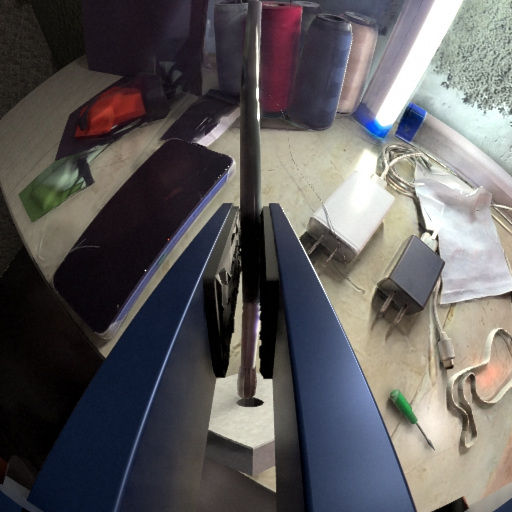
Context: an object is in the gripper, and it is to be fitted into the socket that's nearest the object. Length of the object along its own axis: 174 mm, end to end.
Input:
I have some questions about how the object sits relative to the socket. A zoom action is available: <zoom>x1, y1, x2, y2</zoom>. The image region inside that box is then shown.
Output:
<zoom>190, 330, 290, 430</zoom>
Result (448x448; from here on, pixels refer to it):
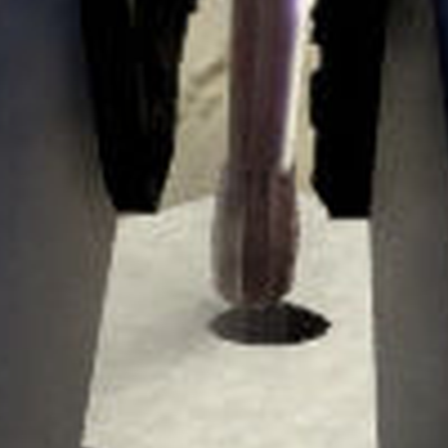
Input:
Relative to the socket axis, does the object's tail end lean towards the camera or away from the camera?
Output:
towards
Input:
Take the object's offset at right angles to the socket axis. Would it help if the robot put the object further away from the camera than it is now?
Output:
No
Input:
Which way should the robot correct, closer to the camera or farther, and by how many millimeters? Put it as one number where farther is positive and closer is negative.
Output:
-2.1 mm
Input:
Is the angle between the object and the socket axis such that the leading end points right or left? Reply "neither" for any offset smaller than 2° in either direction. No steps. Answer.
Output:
neither
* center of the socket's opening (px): [269, 323]
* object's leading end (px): [253, 302]
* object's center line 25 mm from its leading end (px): [254, 85]
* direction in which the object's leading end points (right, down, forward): [-0.02, 0.99, 0.15]
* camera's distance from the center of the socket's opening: 11.4 cm
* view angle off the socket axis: 51°
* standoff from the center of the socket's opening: 1.0 mm
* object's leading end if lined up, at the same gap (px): [269, 315]
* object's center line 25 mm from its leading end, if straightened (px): [253, 79]
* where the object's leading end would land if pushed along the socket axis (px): [253, 310]
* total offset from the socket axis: 2.6 mm
